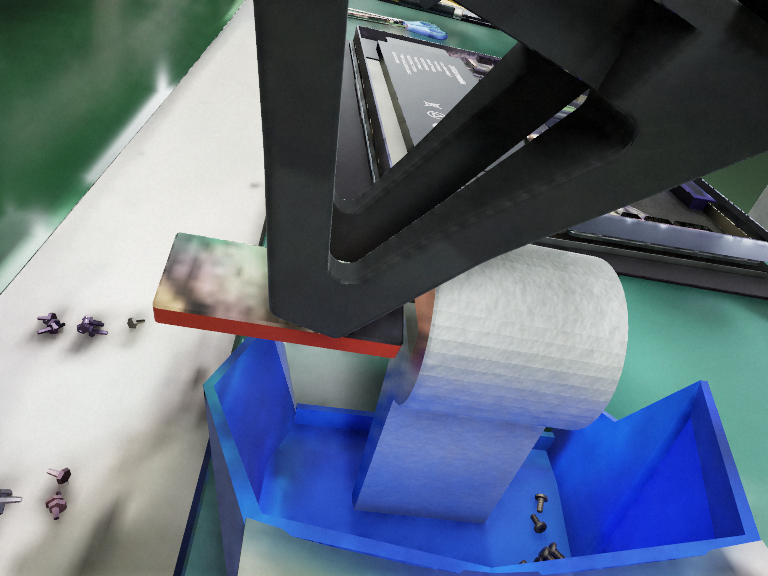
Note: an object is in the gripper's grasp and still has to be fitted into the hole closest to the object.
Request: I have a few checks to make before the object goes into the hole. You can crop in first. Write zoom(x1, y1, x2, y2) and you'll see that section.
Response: zoom(100, 160, 440, 500)
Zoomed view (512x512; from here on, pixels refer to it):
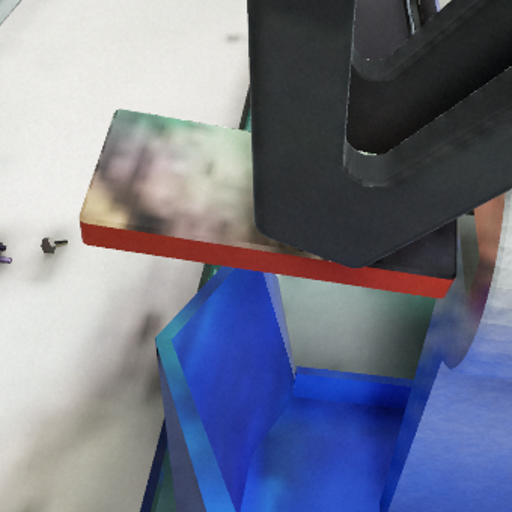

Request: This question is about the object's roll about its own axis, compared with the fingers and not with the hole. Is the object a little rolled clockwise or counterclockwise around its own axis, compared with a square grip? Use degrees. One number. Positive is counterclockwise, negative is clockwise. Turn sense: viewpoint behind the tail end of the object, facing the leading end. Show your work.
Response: Across its leading end, its midline runs from (451,290) to (452,179)
Square in the fingers, that would run from (456,278) to (448,191)
So it's rolled about 16° clockwise
So: -16

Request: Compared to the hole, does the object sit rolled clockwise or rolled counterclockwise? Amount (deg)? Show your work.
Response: Across its leading end, its midline runs from (451,290) to (452,179)
Matched to the hole, that would run from (457,276) to (447,193)
So it's rolled about 18° clockwise
So: 18 degrees clockwise

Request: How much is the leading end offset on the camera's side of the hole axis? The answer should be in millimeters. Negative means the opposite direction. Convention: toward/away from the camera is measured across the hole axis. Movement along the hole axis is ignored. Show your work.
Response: Leading end at (452,232), hole at (467,233)
Gap along the axis ≈ 2.2 mm
Pushed straight in, it lands at (467,234)
Its miss has a component of 0.2 px away from the camera
Scale that way ≈ 1.49 px/mm
Offset = 0.2 / 1.49 = 0.1 mm
So: -0.1

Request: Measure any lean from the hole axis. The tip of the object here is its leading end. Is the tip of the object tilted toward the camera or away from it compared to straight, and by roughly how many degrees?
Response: Away from the camera, 2°

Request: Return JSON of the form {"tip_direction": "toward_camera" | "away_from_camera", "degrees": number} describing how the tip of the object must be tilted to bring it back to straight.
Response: {"tip_direction": "toward_camera", "degrees": 2}

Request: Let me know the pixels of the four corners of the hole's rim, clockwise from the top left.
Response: (469,172), (480,259), (466,299), (457,211)

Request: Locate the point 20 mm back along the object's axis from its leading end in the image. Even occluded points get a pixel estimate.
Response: (308,208)

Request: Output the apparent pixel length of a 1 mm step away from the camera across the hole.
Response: 1.5

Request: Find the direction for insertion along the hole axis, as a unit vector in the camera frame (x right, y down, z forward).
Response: [0.97, 0.17, 0.15]

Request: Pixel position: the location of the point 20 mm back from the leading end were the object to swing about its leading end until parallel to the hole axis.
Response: (308,208)

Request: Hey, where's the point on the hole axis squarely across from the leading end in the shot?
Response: (452,230)

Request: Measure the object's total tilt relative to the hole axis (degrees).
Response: 2
